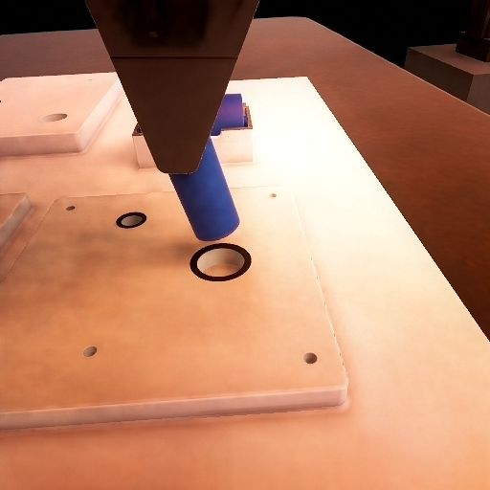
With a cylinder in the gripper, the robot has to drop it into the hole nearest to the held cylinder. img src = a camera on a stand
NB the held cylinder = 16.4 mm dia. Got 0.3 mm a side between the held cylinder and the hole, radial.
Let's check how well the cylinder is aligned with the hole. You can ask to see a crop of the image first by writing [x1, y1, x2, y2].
[130, 150, 290, 310]
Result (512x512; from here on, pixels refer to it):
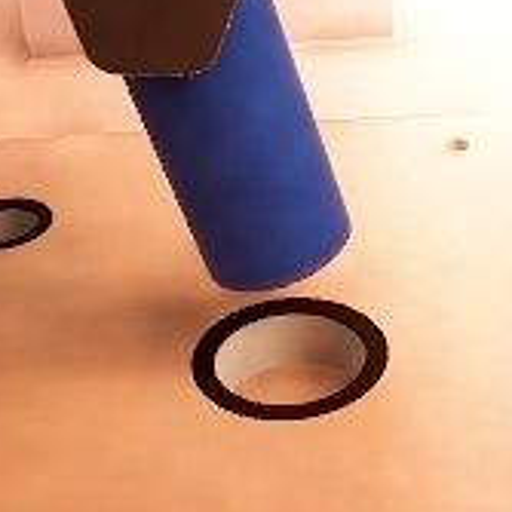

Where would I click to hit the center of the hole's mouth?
(289, 355)

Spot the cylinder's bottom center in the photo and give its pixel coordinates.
(280, 248)

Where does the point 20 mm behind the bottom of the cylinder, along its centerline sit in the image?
(217, 88)

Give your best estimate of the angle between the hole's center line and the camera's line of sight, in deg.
51.9 degrees

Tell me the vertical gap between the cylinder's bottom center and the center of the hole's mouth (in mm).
12.6 mm

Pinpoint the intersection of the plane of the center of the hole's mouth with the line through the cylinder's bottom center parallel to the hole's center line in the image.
(289, 340)

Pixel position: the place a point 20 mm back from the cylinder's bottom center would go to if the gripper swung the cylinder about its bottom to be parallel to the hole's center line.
(264, 81)

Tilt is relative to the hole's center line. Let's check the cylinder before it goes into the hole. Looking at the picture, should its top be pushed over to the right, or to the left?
Right

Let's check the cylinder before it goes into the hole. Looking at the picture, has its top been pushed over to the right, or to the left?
Left

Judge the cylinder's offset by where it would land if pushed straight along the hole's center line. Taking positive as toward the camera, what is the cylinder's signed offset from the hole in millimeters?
-2.8 mm
